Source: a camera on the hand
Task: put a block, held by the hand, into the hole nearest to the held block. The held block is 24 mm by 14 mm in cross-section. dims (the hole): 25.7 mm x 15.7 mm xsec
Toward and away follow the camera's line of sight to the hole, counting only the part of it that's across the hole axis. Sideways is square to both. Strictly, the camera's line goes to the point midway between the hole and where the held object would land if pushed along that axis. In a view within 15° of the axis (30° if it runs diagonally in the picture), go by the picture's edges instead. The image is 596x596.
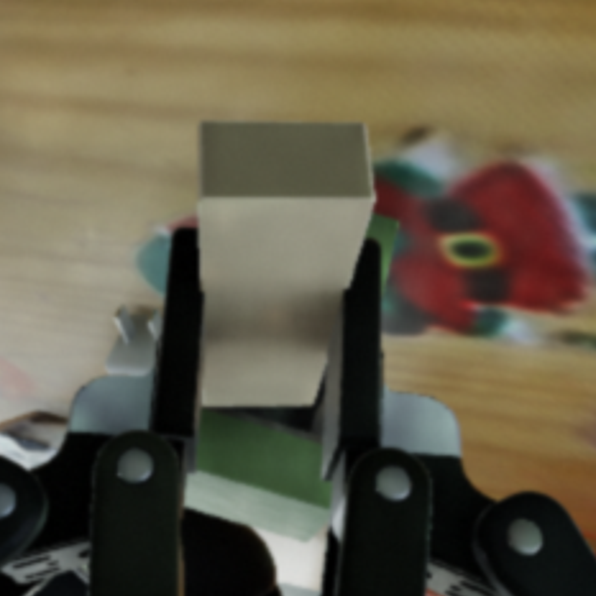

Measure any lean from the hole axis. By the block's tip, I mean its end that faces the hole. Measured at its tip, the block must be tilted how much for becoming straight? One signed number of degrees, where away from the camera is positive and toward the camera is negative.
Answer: -2.4°
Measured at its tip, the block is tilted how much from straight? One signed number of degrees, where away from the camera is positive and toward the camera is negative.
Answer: +2.4°
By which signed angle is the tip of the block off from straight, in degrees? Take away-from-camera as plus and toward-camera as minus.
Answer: +2.4°
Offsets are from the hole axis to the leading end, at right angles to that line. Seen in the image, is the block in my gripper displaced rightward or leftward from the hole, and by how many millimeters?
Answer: Leftward, 5 mm
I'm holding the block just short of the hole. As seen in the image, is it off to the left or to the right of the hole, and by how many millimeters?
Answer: To the left, 5 mm
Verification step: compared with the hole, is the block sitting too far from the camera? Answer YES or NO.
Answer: NO
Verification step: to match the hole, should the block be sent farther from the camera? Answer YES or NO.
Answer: YES
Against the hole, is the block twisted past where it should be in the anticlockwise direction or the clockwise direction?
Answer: anticlockwise
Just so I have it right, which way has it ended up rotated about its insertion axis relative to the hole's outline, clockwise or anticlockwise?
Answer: Anticlockwise
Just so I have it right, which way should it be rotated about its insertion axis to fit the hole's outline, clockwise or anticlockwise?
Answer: Clockwise
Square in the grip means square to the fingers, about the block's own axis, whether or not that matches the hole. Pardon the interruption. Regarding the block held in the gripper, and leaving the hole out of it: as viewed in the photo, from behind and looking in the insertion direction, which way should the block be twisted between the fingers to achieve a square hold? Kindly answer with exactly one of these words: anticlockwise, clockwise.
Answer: clockwise
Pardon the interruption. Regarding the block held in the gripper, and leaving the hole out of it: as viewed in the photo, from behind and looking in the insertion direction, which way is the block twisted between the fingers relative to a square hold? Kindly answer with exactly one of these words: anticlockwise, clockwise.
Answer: anticlockwise
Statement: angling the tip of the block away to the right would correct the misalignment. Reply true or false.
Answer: false
